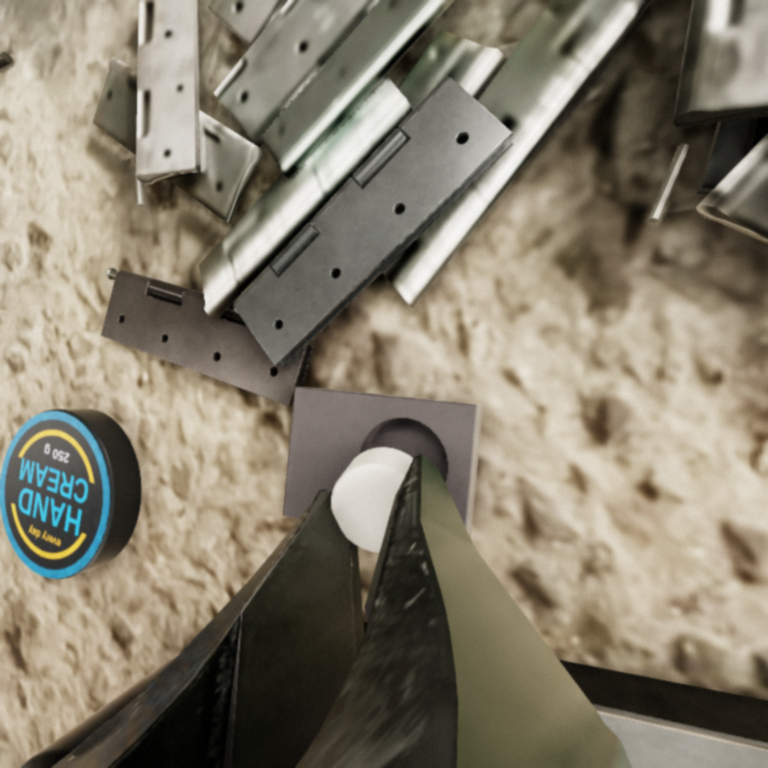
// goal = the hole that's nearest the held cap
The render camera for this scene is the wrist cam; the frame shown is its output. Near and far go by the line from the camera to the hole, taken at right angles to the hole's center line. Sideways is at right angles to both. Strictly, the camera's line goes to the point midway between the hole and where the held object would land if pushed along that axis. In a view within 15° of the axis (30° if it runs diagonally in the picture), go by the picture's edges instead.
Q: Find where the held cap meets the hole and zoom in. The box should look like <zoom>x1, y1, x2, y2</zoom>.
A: <zoom>260, 400, 480, 620</zoom>
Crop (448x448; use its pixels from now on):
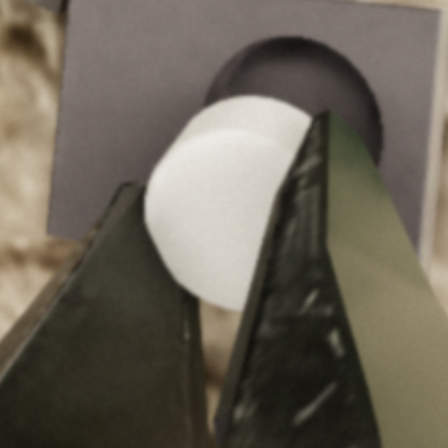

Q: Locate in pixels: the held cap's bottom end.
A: [258, 179]

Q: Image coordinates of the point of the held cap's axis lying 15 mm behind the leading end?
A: [237, 225]

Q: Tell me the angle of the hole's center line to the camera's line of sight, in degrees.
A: 19 degrees

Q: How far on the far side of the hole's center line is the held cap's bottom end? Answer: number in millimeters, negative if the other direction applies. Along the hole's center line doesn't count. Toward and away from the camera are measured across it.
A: 6.8

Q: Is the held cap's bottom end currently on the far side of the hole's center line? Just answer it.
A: yes

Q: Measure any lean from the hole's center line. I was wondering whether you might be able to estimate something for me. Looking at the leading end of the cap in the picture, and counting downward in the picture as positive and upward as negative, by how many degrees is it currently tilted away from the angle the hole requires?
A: -15°

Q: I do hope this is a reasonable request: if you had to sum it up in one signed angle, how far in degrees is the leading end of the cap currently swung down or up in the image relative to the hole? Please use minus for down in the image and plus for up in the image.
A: +15°

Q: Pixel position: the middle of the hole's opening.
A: [288, 130]

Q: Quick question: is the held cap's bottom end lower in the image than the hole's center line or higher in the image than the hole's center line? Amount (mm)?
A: lower, 4.4 mm

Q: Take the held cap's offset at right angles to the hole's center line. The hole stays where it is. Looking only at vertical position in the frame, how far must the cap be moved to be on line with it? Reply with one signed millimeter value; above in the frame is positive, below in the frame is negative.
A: +4.4 mm

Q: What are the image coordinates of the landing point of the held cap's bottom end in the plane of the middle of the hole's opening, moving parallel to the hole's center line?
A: [269, 171]
